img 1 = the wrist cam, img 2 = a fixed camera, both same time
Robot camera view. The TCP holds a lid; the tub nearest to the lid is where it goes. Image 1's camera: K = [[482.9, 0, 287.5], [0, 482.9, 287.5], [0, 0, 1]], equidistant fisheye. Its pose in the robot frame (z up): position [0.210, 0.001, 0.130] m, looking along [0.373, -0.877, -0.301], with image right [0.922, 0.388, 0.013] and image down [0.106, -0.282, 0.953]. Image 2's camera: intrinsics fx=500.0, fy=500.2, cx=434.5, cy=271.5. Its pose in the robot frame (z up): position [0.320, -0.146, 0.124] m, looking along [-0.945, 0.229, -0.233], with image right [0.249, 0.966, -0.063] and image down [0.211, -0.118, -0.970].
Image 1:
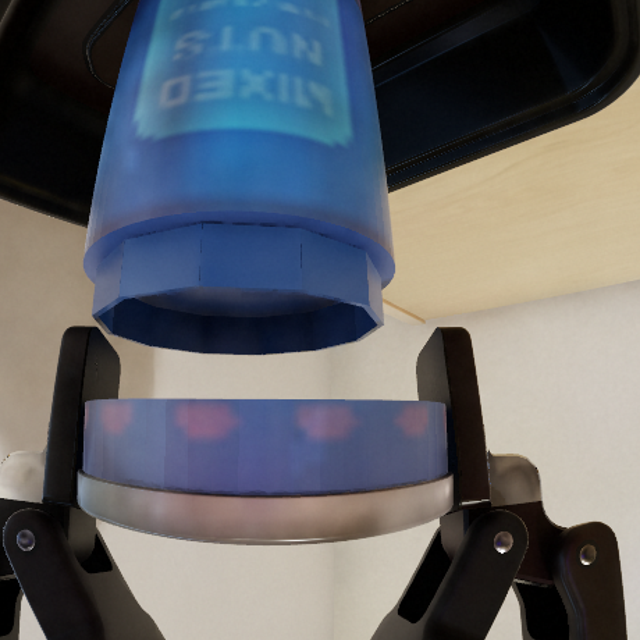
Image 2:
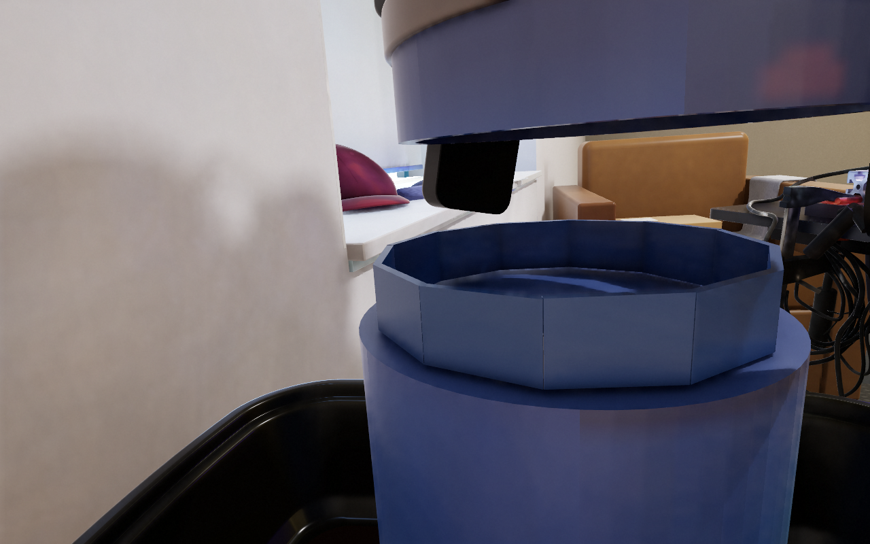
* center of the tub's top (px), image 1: (238, 331)
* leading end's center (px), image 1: (265, 412)
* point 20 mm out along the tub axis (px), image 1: (237, 419)
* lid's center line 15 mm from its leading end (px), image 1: (265, 483)
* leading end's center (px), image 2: (618, 129)
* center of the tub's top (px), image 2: (560, 244)
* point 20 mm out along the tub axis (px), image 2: (559, 126)
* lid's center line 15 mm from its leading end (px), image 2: (620, 32)
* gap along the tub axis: 18.8 mm
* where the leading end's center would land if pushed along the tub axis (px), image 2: (616, 241)
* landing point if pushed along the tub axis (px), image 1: (265, 324)
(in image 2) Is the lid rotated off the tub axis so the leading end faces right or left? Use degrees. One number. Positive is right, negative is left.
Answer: 0
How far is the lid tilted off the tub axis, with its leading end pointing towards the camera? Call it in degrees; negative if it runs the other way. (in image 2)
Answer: 0
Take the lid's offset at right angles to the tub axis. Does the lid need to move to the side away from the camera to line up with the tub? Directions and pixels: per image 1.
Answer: Yes
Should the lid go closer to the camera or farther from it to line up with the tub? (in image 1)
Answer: Farther
